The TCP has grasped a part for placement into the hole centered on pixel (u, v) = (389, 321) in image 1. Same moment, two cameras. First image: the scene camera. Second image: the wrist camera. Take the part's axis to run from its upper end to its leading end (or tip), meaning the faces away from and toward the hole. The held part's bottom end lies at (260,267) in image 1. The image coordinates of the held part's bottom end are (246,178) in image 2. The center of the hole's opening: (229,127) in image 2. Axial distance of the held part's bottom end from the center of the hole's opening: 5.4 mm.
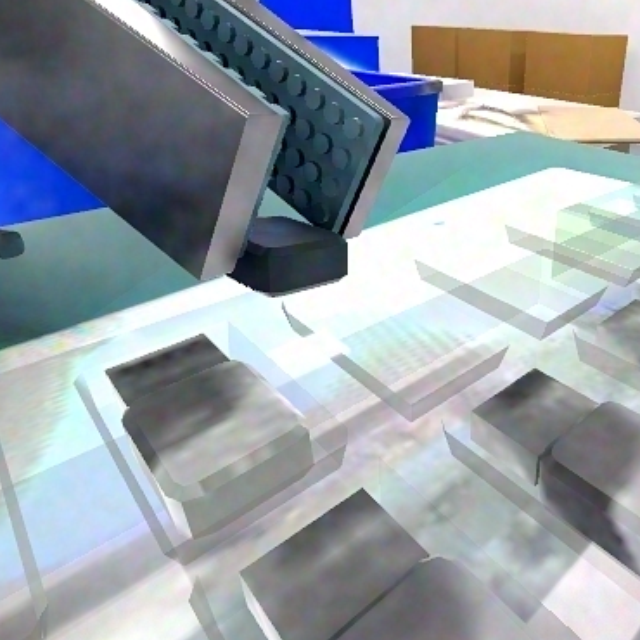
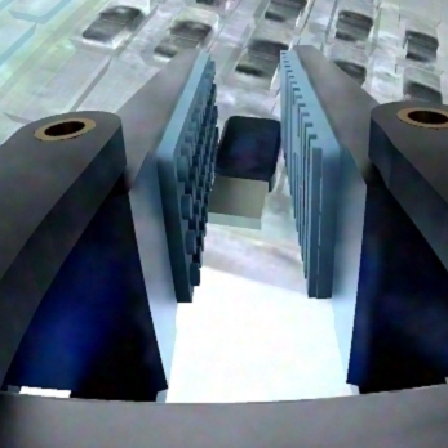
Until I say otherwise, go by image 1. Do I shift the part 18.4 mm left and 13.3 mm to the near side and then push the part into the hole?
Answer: No. That move goes the wrong way. Tilt the part's upper end 5 degrees left and 7 degrees to the near side, pivoting on its leading end. Turn it 5 degrees clockwise, as seen from its upper end. Shift the part 18.4 mm right and 13.3 mm to the near side. Then guide it straight in.
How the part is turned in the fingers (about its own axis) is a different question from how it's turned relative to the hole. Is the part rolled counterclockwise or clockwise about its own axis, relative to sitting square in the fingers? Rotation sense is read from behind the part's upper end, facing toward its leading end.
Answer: clockwise
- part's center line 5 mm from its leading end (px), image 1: (259,237)
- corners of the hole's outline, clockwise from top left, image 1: (275,302), (375,267), (515,341), (410,404)
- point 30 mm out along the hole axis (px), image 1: (378,124)
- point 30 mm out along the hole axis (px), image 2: (240,37)
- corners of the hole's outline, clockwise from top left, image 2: (215,82), (277,99), (246,183), (172,162)
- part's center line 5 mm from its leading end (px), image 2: (245,165)
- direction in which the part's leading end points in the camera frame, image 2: [-0.01, 0.62, 0.79]
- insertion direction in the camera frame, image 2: [-0.16, 0.63, 0.76]
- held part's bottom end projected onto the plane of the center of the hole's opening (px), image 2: (243,192)
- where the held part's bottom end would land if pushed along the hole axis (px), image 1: (265,296)
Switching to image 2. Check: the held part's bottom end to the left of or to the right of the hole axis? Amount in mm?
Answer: right, 6.2 mm
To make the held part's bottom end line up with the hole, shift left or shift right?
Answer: left
